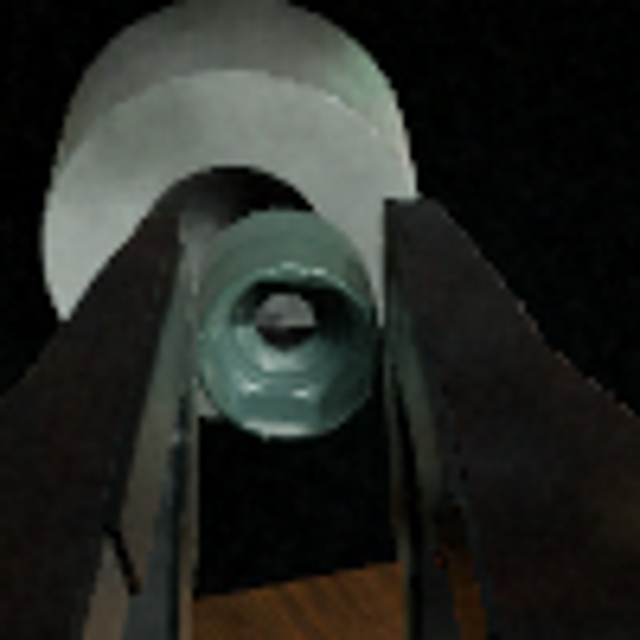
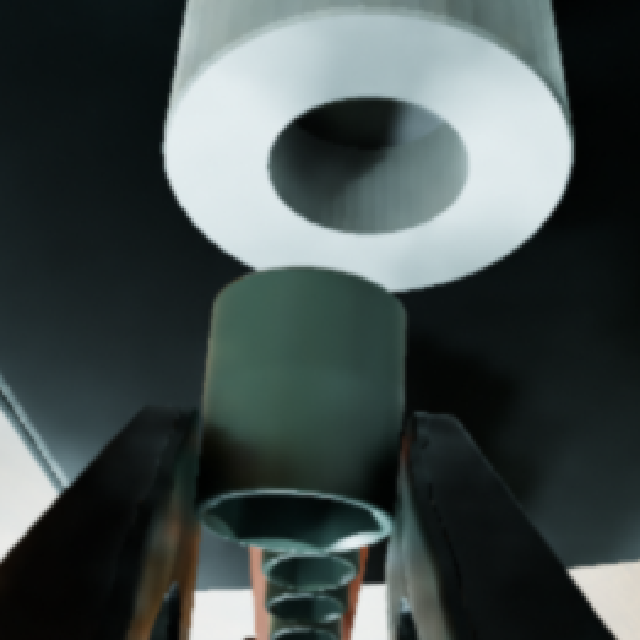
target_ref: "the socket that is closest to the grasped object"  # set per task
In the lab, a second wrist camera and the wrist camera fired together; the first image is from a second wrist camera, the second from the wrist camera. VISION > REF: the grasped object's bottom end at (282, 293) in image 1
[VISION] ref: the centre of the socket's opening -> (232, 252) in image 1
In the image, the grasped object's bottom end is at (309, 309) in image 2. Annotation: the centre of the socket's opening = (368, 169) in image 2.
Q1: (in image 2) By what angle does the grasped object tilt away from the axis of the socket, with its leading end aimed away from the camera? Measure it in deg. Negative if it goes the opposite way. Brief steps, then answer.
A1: If it were straight, the grasped object would be seen about 53° from end-on
It's seen about 62° from end-on
Its back end leans 62 - 53 = 9° away from the camera, so its leading end points towards the camera
So: -9

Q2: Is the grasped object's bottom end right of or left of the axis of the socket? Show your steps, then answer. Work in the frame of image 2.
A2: Leading end at (309, 309), socket at (368, 169)
Gap along the axis ≈ 14.4 mm
Pushed straight in, it lands at (316, 184)
Its miss has a component of 52.1 px left
Scale that way ≈ 10.99 px/mm
Offset = 52.1 / 10.99 = 4.7 mm
So: Left

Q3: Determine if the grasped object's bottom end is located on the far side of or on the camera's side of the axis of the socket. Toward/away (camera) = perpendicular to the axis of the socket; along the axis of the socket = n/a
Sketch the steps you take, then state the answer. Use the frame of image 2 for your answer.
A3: Image 2: leading end at (309, 309), socket at (368, 169)
Image 1: leading end at (282, 293), socket at (232, 252)
Let g be the gap along the axis, d the offset away from image 2's camera, and s the offset to the right in image 2
s ≈ -4.7 mm
In image 2 it looks 11.8 mm out along the axis: 0.73 g + 0.68 d + 0.02 s = 11.8
In image 1 it looks 3.6 mm out along the axis: 0.4 g - 0.91 d + 0.06 s = 3.6
Solving: g = 14.4 mm, d = 2.1 mm
So: Far side

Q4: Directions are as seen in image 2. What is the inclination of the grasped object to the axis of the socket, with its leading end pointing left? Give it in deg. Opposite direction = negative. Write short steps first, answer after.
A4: Leading end at (309, 309)
10 mm back along its center line: (302, 418)
If it were straight, that would be at (304, 409)
The difference has a component of 2.5 px left
At about 12.65 px/mm, that's 2.5 / 12.65 = 0.2 mm
Its back end leans asin(0.2 / 10) = 1° that way, so its leading end points right
So: -1
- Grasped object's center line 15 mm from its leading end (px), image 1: (287, 340)
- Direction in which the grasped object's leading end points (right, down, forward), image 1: [-0.06, -0.04, 1.00]
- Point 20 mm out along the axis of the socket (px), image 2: (366, 351)
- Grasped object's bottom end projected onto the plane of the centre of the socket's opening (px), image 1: (279, 230)

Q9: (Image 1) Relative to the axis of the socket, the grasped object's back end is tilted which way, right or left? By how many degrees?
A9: Right, 1 degree
